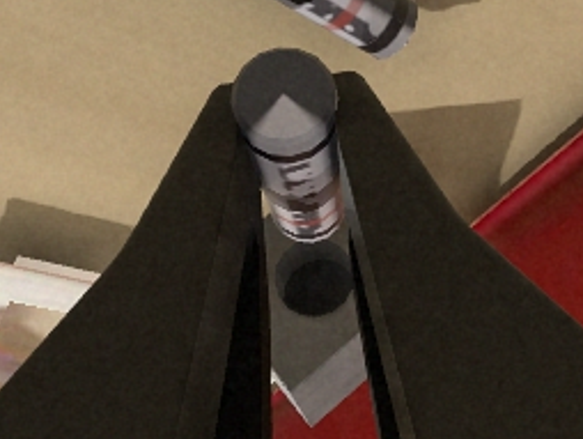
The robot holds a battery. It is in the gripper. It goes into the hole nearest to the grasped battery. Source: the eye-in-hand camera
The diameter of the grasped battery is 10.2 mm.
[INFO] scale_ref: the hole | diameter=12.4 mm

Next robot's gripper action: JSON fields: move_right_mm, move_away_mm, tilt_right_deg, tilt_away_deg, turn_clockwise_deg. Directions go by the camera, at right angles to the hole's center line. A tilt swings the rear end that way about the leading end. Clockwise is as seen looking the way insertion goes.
{"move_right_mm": -2.3, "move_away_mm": -2.4, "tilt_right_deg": -1, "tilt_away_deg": 7, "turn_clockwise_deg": 0}
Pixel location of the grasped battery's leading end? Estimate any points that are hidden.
(309, 207)
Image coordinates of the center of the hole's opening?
(314, 276)
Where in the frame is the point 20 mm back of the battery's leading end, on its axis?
(299, 165)
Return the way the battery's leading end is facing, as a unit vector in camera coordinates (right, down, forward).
[0.05, 0.38, 0.92]
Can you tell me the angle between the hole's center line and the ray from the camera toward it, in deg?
18°
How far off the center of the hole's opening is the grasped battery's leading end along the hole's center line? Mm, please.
22 mm
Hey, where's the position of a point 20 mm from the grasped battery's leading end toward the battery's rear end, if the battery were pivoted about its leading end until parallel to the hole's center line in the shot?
(291, 147)
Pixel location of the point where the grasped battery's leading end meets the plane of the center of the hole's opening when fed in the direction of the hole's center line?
(323, 258)
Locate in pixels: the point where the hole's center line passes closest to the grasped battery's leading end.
(298, 228)
